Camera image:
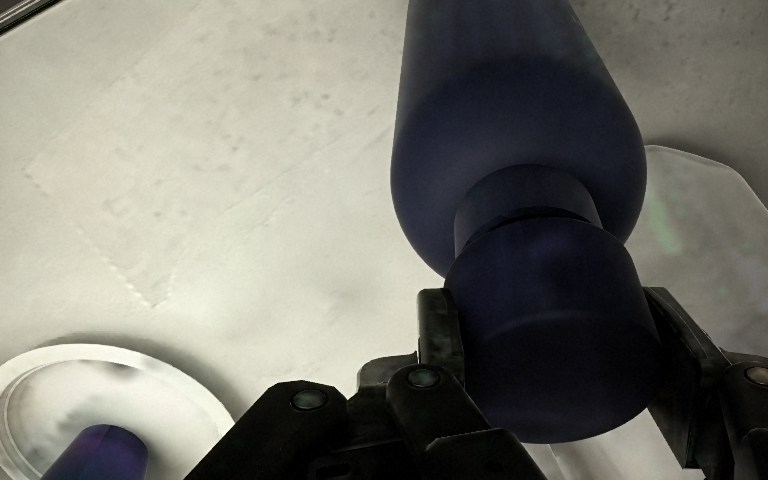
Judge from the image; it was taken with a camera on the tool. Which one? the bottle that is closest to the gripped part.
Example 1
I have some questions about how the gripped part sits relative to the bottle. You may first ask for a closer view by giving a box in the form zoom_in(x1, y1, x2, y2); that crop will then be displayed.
zoom_in(430, 150, 720, 440)
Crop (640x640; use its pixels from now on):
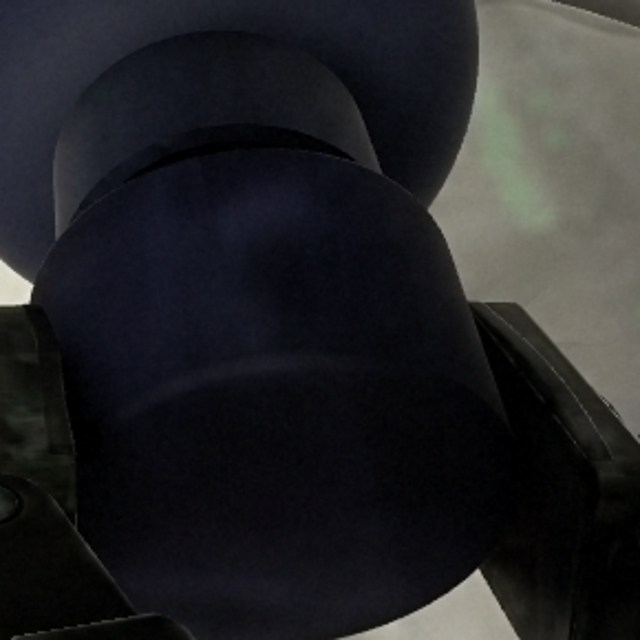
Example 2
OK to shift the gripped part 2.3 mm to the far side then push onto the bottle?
No. Swing the gripped part's tail end 10 degrees to the near side, pivoting on its leading end. Then make that move, and guide it straight on.
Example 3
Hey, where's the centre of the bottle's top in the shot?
(229, 273)
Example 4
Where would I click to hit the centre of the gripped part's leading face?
(236, 302)
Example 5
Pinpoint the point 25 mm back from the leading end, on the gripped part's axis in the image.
(276, 499)
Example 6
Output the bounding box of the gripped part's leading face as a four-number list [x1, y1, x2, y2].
[28, 143, 450, 436]
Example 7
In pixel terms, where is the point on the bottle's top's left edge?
(59, 304)
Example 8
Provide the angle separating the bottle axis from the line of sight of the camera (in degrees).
35 degrees
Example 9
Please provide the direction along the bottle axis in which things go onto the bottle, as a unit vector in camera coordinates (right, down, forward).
[0.06, -0.53, 0.85]
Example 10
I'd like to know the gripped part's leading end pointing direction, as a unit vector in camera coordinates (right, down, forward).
[0.00, -0.67, 0.74]
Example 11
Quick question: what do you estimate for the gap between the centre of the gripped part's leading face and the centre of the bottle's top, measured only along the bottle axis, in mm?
8.4 mm
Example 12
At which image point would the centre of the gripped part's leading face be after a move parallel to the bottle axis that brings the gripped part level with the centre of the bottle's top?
(227, 255)
